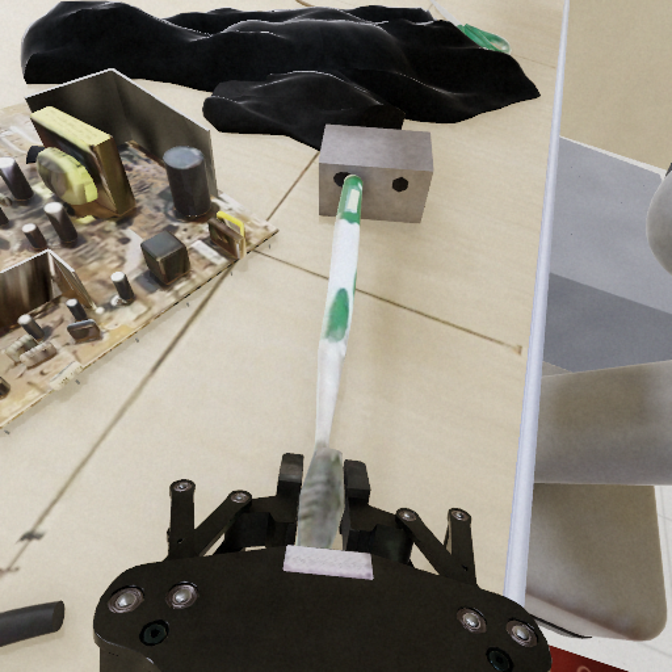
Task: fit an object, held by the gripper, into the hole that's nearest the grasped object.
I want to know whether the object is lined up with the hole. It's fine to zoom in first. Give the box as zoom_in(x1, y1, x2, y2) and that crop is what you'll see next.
zoom_in(300, 120, 440, 260)
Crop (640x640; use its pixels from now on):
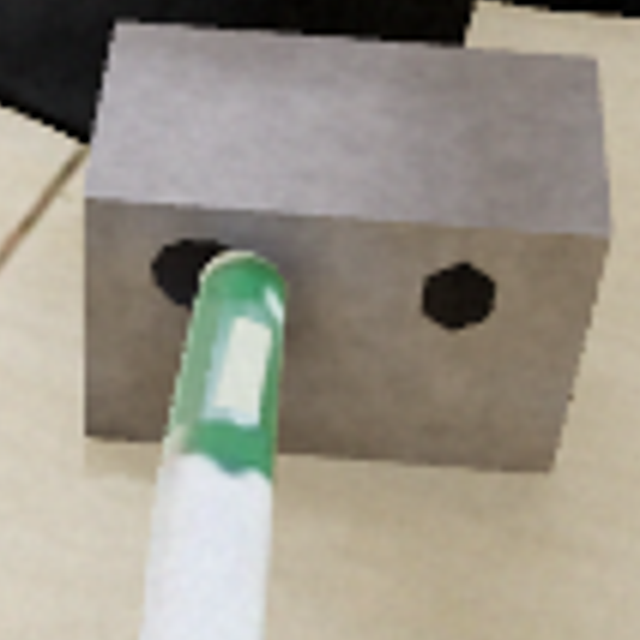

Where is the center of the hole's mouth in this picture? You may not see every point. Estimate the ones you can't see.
[204, 277]

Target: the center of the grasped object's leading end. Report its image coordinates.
[244, 282]

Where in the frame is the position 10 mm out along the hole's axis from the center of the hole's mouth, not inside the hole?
[198, 325]

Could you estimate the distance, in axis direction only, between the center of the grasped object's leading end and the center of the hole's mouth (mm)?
3.0 mm

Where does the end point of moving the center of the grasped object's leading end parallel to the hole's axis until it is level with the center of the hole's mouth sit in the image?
[246, 268]

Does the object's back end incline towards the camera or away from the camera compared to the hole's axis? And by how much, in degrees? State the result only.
Away, 1°

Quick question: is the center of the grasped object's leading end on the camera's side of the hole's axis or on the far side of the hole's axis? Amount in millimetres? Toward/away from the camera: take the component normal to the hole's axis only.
Camera's side, 2.0 mm
